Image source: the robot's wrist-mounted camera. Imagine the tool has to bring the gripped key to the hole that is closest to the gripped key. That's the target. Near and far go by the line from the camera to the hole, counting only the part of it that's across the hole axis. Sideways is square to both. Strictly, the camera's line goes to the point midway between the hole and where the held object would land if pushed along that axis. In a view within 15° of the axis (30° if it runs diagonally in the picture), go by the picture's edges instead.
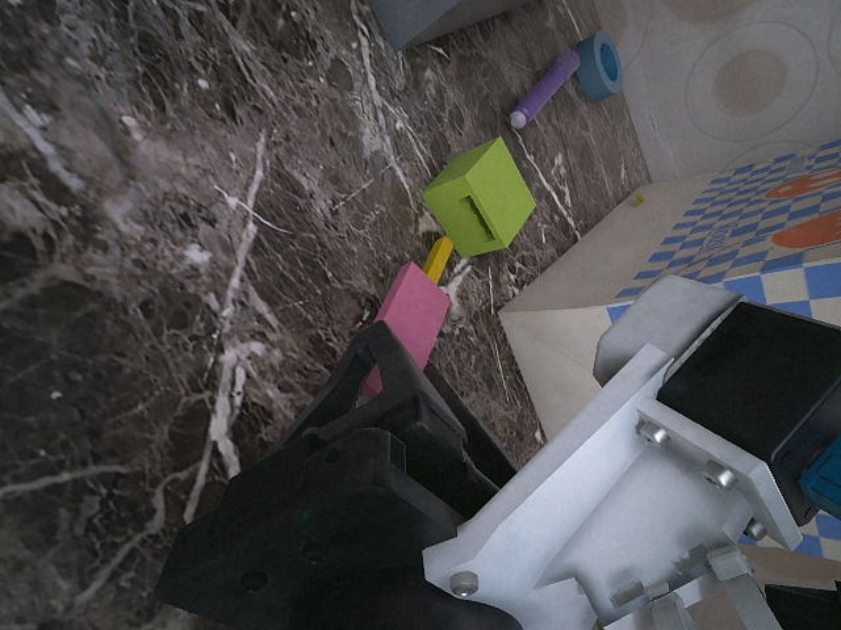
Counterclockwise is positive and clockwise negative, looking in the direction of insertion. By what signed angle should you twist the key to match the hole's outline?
-6°
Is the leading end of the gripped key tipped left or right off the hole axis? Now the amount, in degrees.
Left, 11°
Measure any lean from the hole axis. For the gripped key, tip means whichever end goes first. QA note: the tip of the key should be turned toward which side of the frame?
Right
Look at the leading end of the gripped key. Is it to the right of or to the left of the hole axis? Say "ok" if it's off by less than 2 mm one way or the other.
Left
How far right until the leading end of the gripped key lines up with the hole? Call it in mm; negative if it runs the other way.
6.0
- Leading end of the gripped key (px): (446, 239)
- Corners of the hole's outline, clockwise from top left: (457, 199), (469, 195), (496, 239), (483, 243)
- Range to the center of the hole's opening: 25.9 cm
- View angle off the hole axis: 43°
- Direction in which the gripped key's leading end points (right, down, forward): [0.32, -0.75, 0.57]
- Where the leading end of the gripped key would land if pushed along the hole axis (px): (466, 214)
